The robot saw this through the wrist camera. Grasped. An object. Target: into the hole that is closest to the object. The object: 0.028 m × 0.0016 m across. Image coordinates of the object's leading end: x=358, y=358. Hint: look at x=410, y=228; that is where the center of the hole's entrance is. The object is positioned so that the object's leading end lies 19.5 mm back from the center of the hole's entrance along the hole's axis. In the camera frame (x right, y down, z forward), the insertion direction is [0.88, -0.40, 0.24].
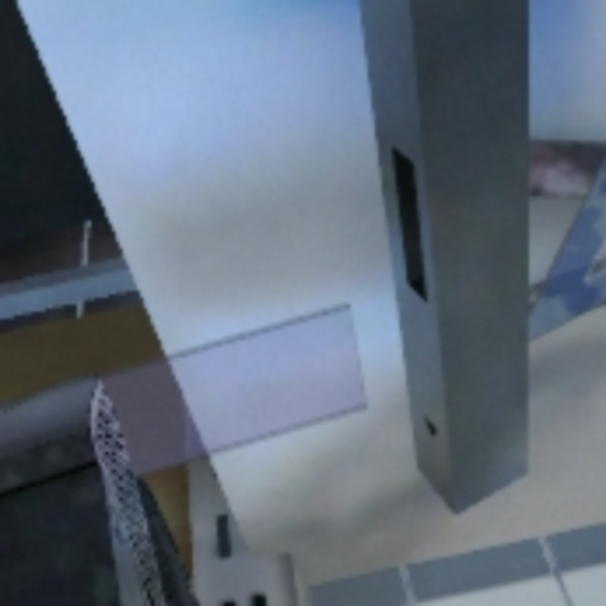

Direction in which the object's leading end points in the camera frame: [0.96, -0.27, 0.05]
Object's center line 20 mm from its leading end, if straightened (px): x=259, y=409
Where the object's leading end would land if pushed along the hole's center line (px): x=448, y=311
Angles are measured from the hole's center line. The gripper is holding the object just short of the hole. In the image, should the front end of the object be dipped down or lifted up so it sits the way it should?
up
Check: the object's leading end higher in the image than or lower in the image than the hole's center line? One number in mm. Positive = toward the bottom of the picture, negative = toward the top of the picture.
16.8
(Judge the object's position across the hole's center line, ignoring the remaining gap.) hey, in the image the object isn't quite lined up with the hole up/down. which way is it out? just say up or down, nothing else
down
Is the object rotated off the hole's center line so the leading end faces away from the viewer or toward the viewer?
Toward
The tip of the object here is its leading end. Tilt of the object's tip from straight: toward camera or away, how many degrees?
Toward, 10°
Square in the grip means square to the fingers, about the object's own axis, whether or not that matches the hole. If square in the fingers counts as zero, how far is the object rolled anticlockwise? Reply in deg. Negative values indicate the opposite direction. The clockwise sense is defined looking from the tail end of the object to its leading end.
-2
